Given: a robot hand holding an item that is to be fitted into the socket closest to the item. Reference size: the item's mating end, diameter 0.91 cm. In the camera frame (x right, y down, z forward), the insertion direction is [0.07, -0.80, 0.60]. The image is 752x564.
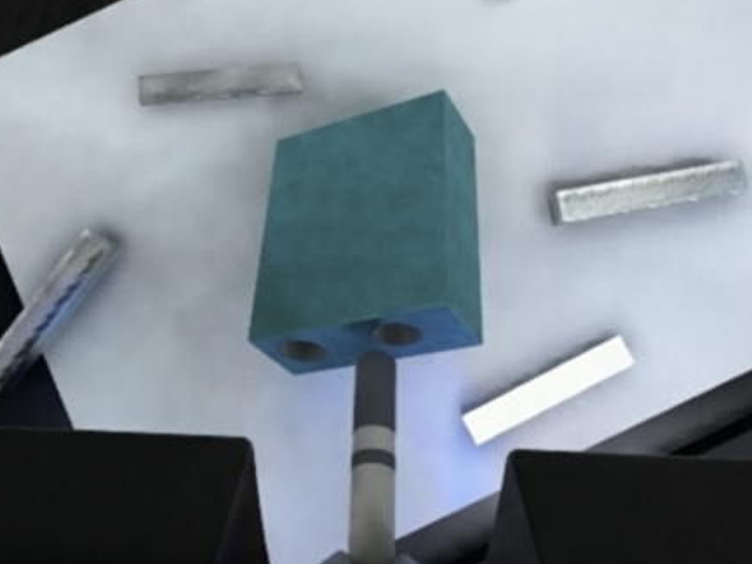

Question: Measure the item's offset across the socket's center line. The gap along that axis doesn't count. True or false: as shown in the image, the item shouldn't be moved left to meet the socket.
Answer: True
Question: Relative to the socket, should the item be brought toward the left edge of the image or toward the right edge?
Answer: It should be brought toward the right edge.
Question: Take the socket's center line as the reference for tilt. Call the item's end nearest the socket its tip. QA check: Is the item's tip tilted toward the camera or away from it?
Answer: The tip is tilted 7.9° away from the camera.
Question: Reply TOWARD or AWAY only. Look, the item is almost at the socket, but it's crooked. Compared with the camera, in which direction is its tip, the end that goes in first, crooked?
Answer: AWAY
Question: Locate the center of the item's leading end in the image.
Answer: (375, 360)
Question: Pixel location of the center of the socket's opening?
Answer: (396, 334)
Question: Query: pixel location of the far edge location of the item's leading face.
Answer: (375, 371)
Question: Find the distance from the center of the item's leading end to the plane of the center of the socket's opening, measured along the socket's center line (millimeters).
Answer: 7
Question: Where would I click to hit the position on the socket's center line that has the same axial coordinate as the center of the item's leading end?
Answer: (396, 361)
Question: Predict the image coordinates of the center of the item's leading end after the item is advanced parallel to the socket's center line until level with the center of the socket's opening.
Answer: (377, 333)
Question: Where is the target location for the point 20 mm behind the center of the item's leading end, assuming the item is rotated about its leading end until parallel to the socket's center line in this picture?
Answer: (372, 449)
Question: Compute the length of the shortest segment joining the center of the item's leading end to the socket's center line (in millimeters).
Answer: 5
